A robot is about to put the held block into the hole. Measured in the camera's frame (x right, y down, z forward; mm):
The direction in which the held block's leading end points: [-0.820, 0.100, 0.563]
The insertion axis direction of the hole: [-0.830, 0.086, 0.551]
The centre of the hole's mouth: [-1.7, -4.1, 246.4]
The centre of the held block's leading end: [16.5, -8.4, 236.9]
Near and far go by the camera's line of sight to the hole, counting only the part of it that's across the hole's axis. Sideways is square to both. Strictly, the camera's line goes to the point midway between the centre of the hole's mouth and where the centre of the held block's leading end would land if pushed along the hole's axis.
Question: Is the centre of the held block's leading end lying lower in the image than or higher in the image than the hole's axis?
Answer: Higher
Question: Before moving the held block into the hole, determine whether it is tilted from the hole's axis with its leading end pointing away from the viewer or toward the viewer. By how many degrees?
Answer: Away, 1 degree
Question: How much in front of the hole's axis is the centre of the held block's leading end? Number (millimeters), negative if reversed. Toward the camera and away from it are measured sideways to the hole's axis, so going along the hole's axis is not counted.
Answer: -2.4
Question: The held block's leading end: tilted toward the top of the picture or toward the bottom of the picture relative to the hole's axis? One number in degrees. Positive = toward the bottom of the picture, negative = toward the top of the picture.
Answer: 1
